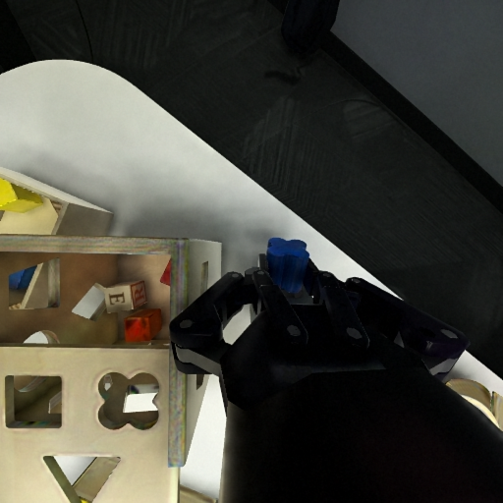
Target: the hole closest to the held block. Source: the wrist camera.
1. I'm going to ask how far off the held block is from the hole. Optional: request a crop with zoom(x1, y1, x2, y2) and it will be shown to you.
zoom(230, 230, 330, 330)
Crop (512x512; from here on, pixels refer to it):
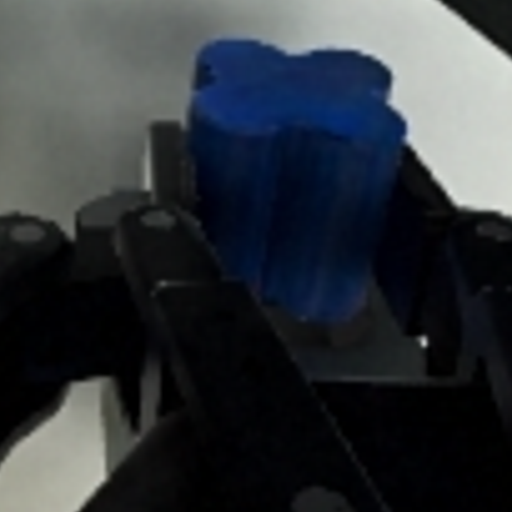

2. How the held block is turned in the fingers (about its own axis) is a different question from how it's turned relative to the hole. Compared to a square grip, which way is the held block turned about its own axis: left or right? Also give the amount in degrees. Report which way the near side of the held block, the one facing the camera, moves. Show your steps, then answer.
Across its leading end, its midline runs from (175, 247) to (358, 269)
Square in the fingers, that would run from (175, 255) to (356, 261)
So it's rolled about 7° left
So: left, 7°

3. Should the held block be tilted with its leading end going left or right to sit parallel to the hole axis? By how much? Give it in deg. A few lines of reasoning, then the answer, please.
Leading end at (266, 258)
30 mm back along its center line: (286, 131)
If it were straight, that would be at (285, 127)
The difference has a component of 1.9 px right
At about 5.54 px/mm, that's 1.9 / 5.54 = 0.3 mm
Its tail end leans asin(0.3 / 30) = 1° that way, so its leading end points left
So: right, 1°

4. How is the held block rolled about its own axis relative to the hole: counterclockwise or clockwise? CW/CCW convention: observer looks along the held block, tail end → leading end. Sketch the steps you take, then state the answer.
Across its leading end, its midline runs from (175, 247) to (358, 269)
Matched to the hole, that would run from (175, 257) to (356, 259)
So it's rolled about 10° clockwise
So: clockwise

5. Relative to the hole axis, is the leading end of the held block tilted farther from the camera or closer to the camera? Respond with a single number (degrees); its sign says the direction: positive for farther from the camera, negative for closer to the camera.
3

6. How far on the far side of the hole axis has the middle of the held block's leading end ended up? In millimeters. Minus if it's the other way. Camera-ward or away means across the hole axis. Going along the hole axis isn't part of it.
-0.3

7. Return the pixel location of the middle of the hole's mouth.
(262, 284)

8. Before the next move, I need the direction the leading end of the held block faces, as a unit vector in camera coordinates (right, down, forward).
[-0.04, 0.86, 0.50]

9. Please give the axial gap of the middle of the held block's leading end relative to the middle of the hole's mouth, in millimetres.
6.7 mm
